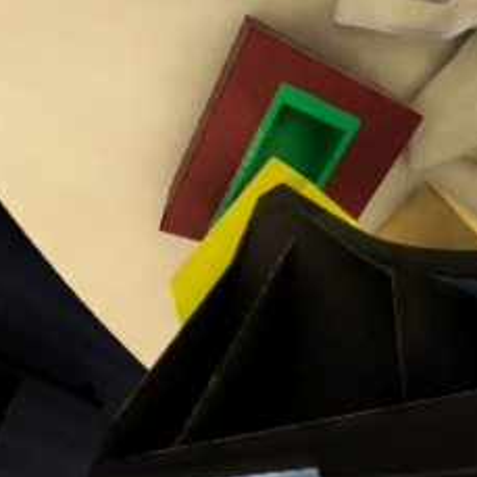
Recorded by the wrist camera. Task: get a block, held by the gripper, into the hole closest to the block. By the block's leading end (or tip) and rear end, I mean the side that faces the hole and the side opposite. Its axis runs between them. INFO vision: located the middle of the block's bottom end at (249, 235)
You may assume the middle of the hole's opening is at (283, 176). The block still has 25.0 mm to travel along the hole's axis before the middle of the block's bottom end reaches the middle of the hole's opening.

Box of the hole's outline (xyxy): [221, 101, 346, 238]

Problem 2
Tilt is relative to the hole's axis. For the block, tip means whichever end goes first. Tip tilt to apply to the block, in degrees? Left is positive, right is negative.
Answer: -17°

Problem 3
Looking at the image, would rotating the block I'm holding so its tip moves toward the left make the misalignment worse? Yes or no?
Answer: Yes

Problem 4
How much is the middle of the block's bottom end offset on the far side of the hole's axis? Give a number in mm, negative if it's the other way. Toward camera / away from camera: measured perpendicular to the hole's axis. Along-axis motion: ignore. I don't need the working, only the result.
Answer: 9.4

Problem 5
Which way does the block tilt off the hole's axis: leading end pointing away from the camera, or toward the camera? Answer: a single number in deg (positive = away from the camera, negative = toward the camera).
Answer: 7

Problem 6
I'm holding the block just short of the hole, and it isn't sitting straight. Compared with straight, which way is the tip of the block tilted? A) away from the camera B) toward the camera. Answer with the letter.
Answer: A

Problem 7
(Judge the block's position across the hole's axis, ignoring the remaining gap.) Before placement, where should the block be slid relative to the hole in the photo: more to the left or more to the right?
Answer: It should be slid more to the right.

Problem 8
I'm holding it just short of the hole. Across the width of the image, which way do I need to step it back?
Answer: To the right.

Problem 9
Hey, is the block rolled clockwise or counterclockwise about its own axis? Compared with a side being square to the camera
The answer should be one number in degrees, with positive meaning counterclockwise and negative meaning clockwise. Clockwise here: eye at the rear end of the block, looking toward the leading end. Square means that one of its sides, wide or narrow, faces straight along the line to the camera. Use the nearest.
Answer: 17

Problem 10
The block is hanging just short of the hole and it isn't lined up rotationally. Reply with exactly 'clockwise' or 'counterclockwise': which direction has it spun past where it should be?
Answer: clockwise

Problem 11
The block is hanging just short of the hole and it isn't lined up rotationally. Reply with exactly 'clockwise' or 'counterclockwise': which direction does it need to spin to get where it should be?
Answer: counterclockwise
